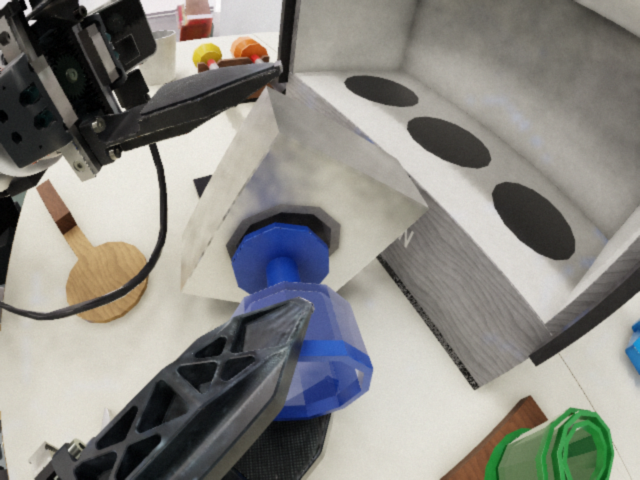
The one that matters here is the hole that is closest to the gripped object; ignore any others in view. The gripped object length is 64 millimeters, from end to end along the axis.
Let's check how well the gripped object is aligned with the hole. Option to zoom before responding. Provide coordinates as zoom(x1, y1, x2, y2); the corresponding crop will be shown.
zoom(120, 180, 410, 470)
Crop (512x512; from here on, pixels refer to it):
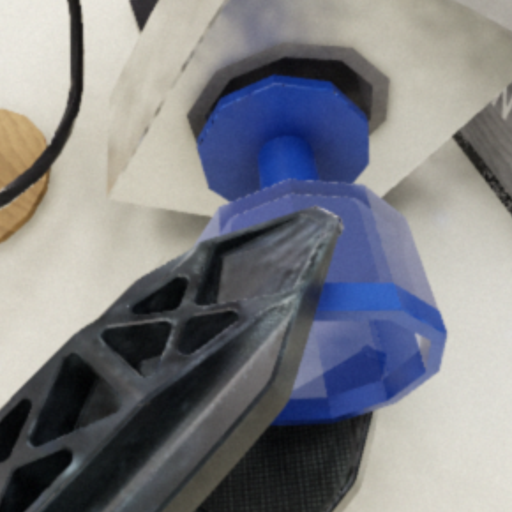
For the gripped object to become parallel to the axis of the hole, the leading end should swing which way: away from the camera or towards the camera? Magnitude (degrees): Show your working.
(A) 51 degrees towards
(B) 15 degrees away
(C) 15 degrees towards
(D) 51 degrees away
If it were straight, the gripped object would be seen about 55° from end-on
It's seen about 40° from end-on
Its rear end leans 55 - 40 = 15° towards the camera, so its leading end points away from the camera
So: C
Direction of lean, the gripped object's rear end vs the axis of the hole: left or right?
left
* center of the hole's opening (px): [291, 117]
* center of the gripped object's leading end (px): [284, 146]
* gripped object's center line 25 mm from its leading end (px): [295, 219]
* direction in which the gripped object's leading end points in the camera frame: [-0.19, -0.58, 0.79]
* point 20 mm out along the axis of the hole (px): [305, 182]
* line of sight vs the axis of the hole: 52 degrees
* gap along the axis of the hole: 7.8 mm
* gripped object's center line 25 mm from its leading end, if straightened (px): [302, 234]
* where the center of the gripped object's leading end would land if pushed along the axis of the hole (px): [279, 123]
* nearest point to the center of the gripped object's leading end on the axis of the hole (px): [296, 141]
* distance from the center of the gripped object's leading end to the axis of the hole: 3.5 mm
